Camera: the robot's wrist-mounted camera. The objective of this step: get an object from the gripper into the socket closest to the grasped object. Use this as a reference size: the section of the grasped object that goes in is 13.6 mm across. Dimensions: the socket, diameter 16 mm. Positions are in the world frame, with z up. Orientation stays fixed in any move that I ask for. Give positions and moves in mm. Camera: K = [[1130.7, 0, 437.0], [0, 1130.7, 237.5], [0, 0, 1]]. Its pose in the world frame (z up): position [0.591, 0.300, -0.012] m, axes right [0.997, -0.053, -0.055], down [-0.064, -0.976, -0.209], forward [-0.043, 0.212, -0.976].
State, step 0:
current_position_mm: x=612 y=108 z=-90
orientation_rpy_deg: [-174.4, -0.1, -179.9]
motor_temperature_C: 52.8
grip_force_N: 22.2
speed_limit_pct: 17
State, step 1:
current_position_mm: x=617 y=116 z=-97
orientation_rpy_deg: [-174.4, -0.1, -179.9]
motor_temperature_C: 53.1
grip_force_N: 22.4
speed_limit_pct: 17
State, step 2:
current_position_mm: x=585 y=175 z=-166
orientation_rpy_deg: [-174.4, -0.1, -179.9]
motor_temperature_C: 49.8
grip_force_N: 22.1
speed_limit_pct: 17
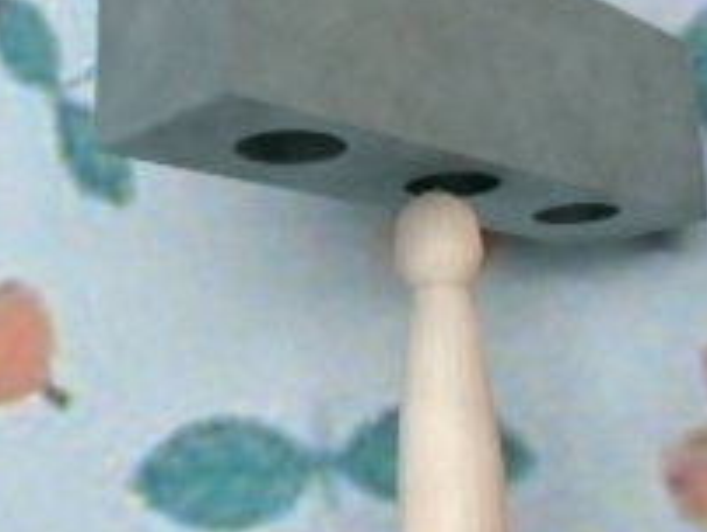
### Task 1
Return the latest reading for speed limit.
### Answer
17%
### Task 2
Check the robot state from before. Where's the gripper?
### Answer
x=585 y=175 z=-166
